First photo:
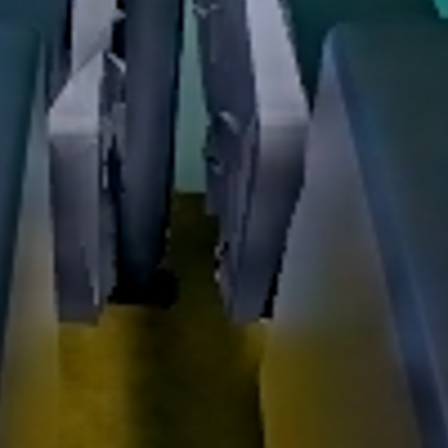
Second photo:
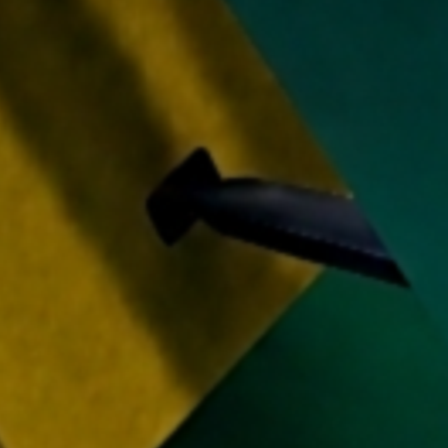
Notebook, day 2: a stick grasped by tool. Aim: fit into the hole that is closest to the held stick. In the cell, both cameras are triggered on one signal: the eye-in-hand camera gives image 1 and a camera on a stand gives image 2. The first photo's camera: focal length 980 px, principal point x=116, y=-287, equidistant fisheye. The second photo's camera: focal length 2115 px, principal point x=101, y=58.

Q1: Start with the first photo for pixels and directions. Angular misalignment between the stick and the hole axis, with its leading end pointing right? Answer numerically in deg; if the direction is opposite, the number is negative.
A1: 6
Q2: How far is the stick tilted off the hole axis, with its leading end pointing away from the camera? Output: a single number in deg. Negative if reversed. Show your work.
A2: If it were straight, the stick would be seen about 41° from end-on
It's seen about 51° from end-on
Its rear end leans 51 - 41 = 10° farther from the camera, so its leading end points closer to the camera
Answer: -10
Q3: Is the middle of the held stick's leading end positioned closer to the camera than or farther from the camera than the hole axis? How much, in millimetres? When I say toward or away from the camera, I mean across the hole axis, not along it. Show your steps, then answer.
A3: The first photo: leading end at x=138, y=284, hole at x=137, y=286
The second photo: leading end at x=188, y=194, hole at x=185, y=195
Let g be the gap along the axis, d the offset away from the first photo's camera, and s the offset to the right in the first photo
s ≈ 0.0 mm
In the first photo it looks 0.1 mm out along the axis: 0.66 g + 0.75 d = 0.1
In the second photo it looks -0.1 mm across the axis (down is positive): 0.78 d + 0.62 s = -0.1
Solving: g = 0.3 mm, d = -0.1 mm
Answer: 0.1 mm closer
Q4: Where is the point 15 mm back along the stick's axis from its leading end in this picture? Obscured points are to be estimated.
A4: x=144, y=140
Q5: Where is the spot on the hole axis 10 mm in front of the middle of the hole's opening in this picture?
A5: x=151, y=208
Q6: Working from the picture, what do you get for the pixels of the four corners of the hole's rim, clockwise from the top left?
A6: x=99, y=265, x=176, y=271, x=177, y=307, x=97, y=301
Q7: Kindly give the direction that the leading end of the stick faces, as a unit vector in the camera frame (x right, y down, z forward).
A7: [-0.03, 1.00, 0.09]
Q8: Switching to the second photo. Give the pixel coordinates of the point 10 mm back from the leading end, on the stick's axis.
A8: x=308, y=226
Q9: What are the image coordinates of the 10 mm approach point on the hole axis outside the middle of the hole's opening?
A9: x=289, y=213
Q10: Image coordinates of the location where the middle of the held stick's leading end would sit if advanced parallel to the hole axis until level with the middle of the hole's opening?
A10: x=184, y=193
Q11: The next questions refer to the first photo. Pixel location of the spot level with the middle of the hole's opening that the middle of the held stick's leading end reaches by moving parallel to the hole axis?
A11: x=137, y=287
